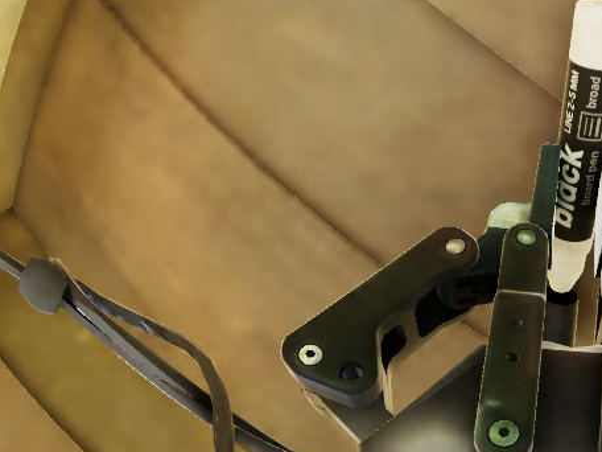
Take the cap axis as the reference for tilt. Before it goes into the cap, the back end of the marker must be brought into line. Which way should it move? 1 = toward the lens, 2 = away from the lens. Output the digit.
2
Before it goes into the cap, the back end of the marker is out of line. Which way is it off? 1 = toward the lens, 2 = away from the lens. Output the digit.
1
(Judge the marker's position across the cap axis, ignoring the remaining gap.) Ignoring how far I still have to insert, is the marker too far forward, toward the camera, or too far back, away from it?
It's too far forward.
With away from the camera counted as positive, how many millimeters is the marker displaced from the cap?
-2.0 mm
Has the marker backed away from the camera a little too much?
No
